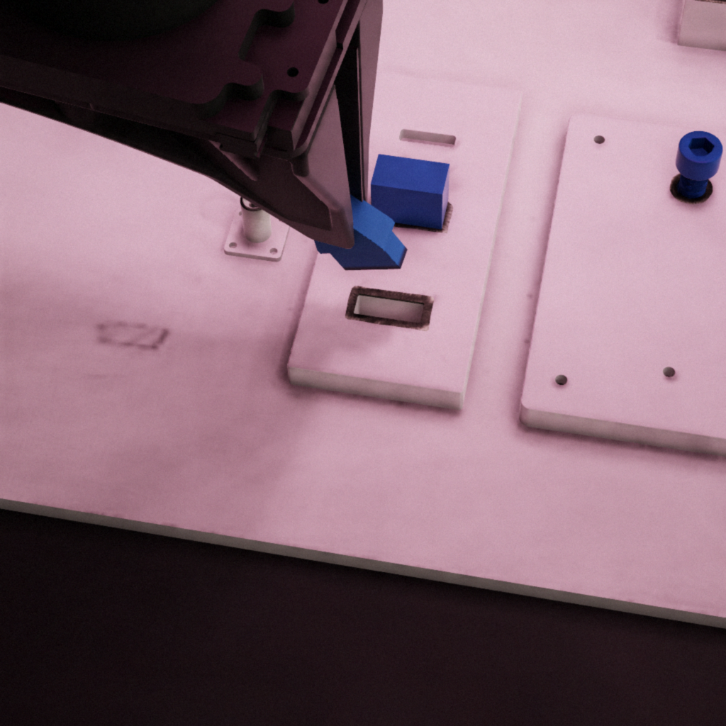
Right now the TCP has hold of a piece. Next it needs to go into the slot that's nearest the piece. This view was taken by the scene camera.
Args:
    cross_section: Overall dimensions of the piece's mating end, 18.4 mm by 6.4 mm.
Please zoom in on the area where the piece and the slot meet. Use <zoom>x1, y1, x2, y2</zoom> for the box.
<zoom>270, 200, 440, 370</zoom>
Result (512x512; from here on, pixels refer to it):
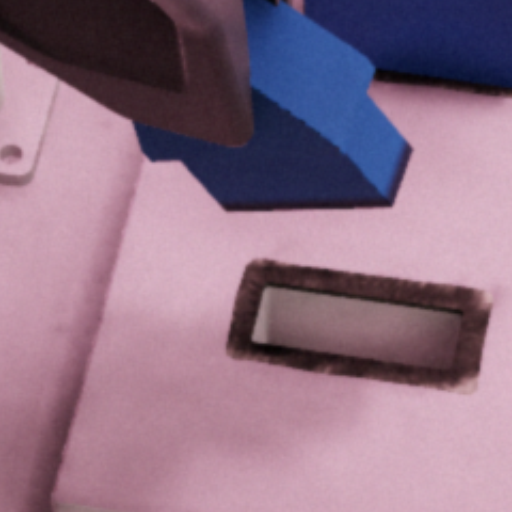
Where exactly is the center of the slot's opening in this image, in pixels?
(357, 325)
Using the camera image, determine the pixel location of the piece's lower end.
(318, 180)
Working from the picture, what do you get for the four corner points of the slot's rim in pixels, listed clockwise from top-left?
(264, 280), (465, 309), (451, 371), (248, 341)
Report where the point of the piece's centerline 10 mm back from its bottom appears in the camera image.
(264, 117)
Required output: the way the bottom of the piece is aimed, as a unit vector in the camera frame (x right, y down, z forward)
[0.49, 0.52, 0.70]
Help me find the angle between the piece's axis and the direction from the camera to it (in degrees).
48°
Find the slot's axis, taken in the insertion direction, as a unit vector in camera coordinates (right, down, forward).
[0.02, 0.57, 0.82]
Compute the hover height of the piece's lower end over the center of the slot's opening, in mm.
23 mm
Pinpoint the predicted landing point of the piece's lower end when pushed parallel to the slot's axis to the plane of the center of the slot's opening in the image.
(322, 333)
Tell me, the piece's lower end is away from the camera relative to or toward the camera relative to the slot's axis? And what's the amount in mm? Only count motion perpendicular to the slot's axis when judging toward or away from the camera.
toward, 1 mm
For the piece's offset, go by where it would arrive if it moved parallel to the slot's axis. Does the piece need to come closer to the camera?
No.
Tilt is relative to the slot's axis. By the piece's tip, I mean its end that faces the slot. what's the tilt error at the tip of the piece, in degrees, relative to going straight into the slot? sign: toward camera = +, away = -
+2°
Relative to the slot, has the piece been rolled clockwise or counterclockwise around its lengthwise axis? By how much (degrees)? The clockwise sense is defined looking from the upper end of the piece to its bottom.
clockwise, 9°
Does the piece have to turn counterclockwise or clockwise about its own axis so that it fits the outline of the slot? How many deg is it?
counterclockwise, 9°
